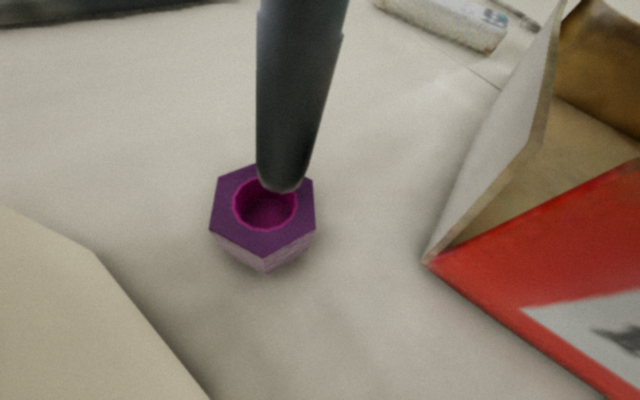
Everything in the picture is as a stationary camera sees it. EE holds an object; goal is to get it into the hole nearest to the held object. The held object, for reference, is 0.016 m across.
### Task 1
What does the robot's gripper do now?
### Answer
Tilt the object's rear end 4.6 deg to the left and 5.8 deg toward the viewer, pivoting on its lower end. Shift the object 5.2 mm to the left. Then slide it straight in.

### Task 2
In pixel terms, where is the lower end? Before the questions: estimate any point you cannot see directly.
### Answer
[280, 178]

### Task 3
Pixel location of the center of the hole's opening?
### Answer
[265, 201]

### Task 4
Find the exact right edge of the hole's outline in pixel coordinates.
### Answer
[295, 200]

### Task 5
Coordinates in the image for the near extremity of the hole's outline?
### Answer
[266, 228]

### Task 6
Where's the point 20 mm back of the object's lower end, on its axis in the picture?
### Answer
[287, 127]

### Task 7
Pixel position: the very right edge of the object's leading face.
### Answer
[302, 179]

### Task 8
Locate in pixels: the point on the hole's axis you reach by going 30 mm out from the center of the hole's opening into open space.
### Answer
[260, 142]

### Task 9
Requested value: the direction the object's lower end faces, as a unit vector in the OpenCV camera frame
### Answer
[-0.23, 0.58, 0.78]

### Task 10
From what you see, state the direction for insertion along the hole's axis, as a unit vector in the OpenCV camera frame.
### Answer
[-0.16, 0.50, 0.85]

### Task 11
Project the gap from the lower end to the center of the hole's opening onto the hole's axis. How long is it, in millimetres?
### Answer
12.0 mm

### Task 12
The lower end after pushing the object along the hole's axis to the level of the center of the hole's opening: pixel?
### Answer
[279, 196]
